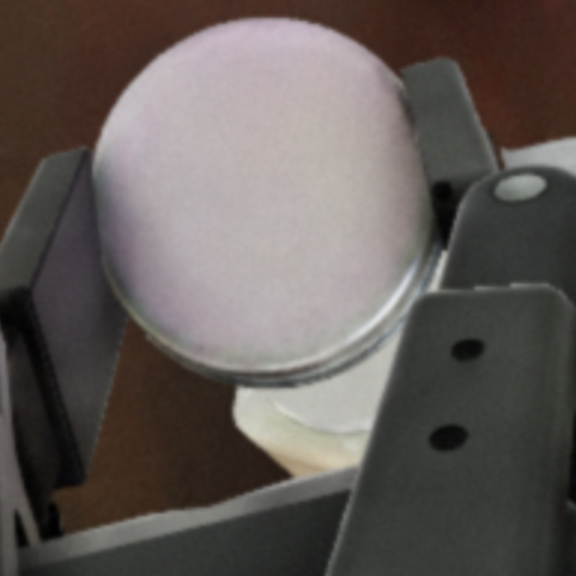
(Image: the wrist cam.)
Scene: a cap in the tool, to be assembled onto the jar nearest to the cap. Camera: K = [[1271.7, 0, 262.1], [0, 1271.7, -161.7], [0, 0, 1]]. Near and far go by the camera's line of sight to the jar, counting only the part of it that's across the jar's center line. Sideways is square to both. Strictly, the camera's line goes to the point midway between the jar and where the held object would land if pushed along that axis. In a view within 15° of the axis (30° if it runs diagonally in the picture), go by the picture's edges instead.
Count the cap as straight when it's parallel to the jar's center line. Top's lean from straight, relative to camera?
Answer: 6.6° toward the camera.

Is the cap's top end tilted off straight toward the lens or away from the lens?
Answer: Toward the lens, 6.6 degrees.

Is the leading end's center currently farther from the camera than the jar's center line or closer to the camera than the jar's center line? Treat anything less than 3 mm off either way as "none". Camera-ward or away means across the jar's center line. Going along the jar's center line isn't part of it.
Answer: closer

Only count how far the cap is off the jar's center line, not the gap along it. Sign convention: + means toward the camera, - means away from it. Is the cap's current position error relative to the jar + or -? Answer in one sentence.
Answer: The error is +.

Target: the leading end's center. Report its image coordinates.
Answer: (271, 202)

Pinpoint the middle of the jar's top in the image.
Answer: (335, 308)

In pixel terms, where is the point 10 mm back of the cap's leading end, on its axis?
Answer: (258, 184)

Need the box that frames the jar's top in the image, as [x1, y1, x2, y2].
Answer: [231, 202, 442, 424]

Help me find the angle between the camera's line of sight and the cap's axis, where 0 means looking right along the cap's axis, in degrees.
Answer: 15.2

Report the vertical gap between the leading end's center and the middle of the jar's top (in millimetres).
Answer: 78.3

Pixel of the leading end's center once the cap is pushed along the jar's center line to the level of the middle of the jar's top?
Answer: (355, 347)
